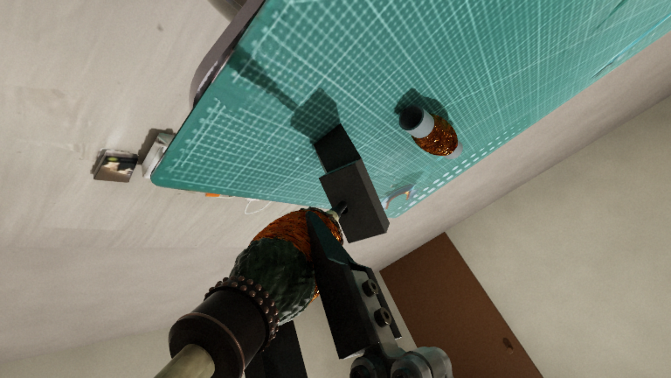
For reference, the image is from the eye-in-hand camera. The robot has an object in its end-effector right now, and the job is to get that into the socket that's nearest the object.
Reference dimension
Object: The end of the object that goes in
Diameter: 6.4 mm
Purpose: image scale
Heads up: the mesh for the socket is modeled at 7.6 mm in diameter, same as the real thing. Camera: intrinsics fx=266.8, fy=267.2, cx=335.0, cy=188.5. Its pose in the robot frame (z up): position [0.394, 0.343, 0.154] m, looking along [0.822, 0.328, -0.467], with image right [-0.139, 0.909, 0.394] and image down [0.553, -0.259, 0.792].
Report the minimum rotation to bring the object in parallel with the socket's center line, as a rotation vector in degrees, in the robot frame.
[1, 2, 3]

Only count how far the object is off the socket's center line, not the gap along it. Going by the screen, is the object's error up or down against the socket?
The error is up on the screen.

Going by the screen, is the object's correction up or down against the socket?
The correction is down on the screen.

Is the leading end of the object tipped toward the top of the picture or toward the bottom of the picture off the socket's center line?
down

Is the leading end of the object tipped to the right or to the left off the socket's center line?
left

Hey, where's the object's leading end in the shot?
(343, 204)

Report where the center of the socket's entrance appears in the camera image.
(343, 209)

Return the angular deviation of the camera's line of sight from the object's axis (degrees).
22.5 degrees

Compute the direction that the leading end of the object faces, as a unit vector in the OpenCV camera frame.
[0.29, -0.23, 0.93]

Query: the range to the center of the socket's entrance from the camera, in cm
21.1 cm

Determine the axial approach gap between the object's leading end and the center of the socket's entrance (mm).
1.7 mm

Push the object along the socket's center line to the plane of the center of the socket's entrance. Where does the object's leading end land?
(343, 203)

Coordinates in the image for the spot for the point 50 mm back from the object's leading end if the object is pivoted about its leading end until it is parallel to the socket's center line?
(318, 231)
